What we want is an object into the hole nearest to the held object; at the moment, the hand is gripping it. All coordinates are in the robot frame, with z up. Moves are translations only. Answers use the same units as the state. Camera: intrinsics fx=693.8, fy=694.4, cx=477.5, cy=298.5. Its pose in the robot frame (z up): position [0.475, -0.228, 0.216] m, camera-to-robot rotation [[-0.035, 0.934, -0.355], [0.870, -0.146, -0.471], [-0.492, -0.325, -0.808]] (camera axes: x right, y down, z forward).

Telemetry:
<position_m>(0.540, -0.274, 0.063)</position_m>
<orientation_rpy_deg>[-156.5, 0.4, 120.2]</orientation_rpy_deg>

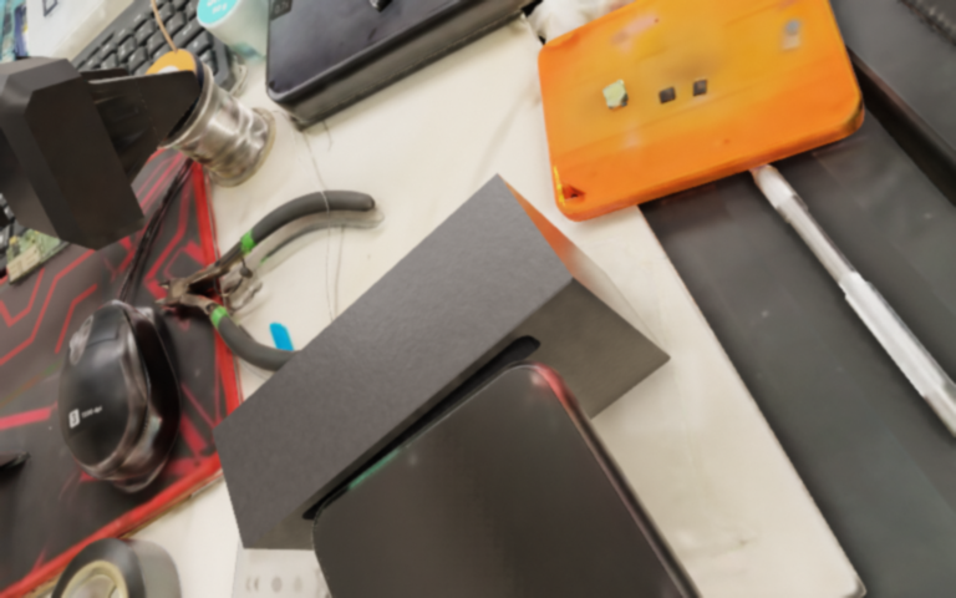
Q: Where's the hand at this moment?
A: (0.540, -0.274, 0.063)
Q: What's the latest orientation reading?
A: [-156.5, 0.4, 120.2]
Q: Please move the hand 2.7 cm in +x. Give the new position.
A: (0.567, -0.274, 0.063)
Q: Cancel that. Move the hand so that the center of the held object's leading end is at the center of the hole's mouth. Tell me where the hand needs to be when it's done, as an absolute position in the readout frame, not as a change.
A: (0.539, -0.277, 0.060)
